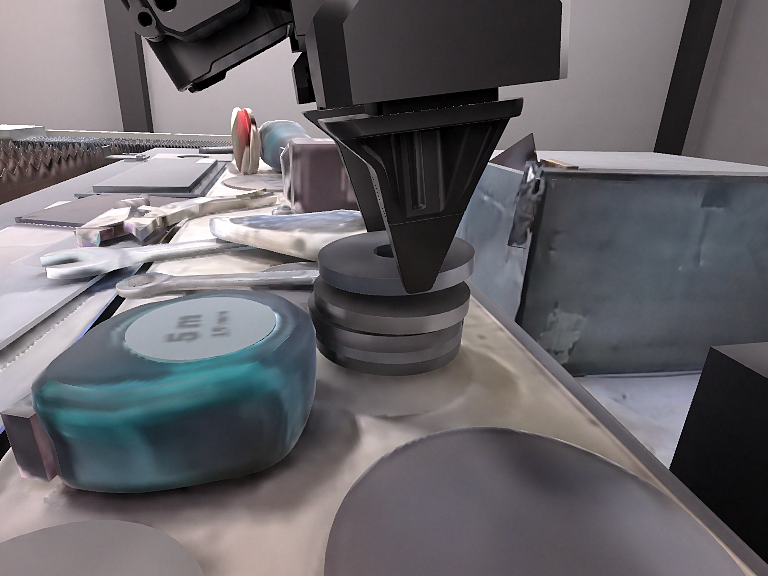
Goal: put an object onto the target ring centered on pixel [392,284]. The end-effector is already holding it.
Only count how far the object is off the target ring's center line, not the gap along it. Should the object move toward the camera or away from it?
toward
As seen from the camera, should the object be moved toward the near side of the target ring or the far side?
near
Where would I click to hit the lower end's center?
[396, 265]
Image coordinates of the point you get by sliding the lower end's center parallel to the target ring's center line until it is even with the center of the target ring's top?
[395, 280]
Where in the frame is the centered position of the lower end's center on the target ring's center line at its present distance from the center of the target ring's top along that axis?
[392, 269]
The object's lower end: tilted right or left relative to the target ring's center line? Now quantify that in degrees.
right, 5°
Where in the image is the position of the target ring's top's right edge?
[470, 289]
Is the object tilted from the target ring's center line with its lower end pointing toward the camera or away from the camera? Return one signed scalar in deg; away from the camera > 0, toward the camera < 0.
1
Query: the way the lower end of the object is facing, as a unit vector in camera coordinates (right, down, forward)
[0.04, 0.92, 0.38]
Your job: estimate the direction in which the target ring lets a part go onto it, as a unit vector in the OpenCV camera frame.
[-0.04, 0.93, 0.36]
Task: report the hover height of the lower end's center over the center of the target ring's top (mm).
8 mm
